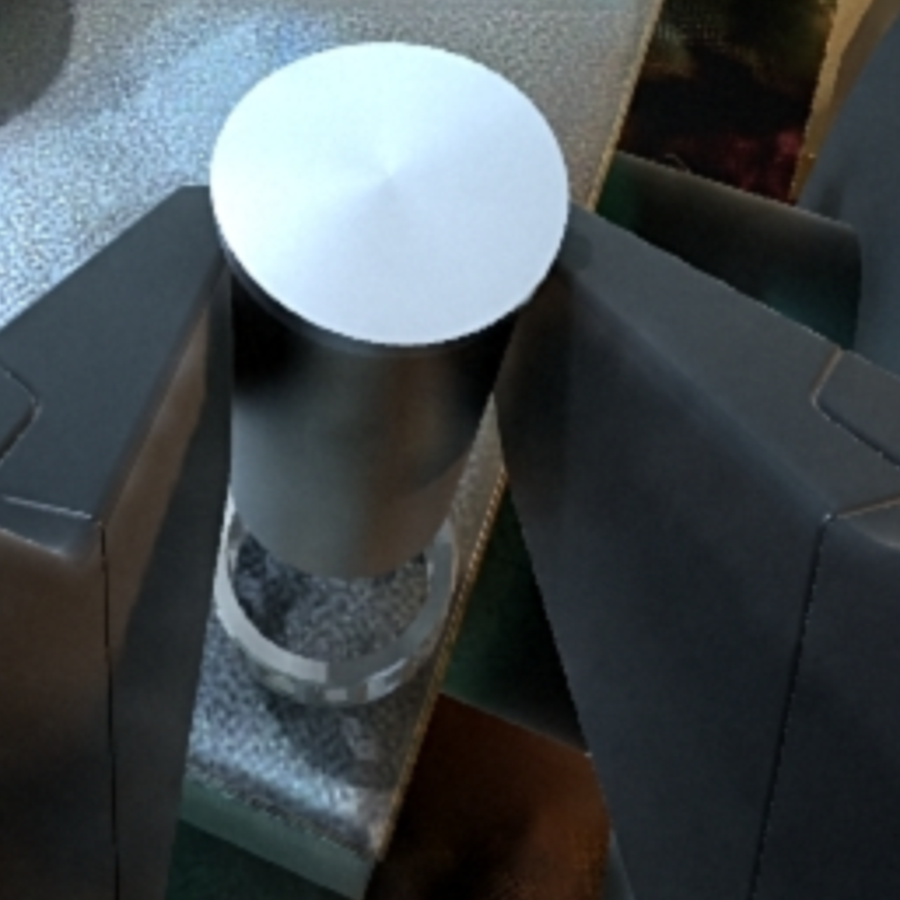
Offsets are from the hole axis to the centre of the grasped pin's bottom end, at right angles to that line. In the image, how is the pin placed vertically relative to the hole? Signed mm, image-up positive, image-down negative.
+2.3 mm
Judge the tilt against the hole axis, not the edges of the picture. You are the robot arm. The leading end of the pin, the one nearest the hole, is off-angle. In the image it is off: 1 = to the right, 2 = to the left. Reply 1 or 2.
2
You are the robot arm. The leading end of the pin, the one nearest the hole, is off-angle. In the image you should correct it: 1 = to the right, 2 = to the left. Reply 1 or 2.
1
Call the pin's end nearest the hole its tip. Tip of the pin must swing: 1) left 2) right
2
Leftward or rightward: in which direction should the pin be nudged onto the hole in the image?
Leftward
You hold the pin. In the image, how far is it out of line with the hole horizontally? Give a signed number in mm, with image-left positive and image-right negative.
-1.2 mm
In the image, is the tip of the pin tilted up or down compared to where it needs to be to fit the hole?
down
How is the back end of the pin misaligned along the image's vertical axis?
Tilted up
